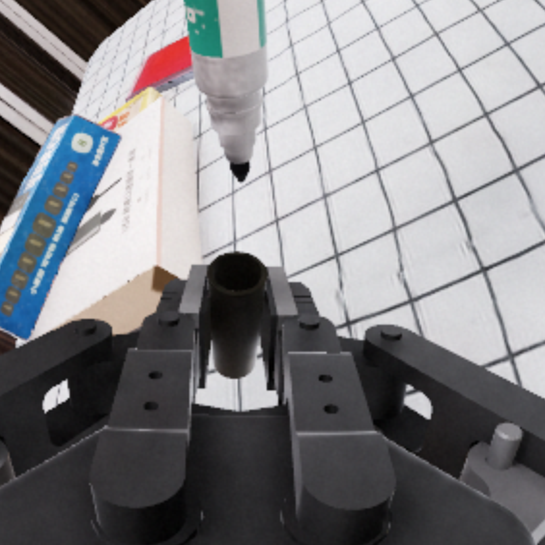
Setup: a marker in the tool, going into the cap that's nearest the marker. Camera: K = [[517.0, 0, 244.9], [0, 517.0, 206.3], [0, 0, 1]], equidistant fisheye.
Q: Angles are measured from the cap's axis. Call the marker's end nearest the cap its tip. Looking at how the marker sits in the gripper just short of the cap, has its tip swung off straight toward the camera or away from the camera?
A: Its tip has swung 2° away from the camera.

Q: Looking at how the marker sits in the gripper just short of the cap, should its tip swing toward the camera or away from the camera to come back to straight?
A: Its tip should swing 2° toward the camera.

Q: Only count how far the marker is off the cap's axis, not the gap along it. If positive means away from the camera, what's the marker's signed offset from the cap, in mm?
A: +9.0 mm

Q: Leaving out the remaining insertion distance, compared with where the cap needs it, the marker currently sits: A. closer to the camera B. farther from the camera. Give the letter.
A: B

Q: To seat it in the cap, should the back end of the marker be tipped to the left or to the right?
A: right

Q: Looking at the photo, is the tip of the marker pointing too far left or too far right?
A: It's pointing too far right.

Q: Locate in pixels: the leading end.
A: [241, 181]

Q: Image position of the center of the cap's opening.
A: [237, 271]

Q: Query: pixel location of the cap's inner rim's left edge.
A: [212, 270]

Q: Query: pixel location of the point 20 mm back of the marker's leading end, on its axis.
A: [235, 111]

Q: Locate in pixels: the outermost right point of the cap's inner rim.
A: [262, 272]

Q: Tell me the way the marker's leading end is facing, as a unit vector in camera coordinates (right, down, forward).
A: [0.07, 0.75, 0.66]

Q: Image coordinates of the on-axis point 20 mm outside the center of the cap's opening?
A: [239, 214]

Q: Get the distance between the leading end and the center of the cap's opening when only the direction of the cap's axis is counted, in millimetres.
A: 22.8

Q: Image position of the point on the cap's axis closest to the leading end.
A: [239, 205]

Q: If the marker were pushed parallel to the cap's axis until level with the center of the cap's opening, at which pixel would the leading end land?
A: [239, 247]

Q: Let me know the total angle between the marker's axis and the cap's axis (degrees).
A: 6
